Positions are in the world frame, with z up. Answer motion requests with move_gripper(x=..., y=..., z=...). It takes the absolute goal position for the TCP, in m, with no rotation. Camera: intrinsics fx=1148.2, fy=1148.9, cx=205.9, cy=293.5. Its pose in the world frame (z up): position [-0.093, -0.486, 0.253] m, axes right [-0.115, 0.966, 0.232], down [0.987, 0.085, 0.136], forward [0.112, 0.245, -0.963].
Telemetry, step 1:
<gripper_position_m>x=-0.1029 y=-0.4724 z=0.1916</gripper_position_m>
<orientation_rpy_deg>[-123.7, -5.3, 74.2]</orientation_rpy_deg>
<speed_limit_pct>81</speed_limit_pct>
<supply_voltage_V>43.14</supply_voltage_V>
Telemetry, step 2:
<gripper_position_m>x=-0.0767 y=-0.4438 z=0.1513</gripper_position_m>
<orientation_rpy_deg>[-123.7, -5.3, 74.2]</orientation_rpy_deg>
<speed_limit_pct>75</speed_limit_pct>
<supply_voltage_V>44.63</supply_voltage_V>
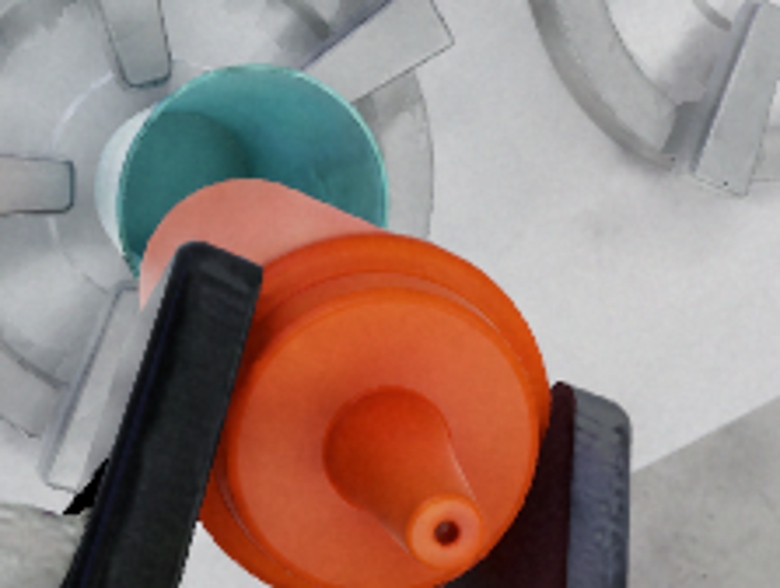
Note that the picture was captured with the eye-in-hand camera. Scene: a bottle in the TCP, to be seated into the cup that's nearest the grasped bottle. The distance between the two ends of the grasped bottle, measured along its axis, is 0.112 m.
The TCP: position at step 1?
x=-0.1029 y=-0.4724 z=0.1916
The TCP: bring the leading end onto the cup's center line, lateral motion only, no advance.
move_gripper(x=-0.0893, y=-0.4407, z=0.1513)
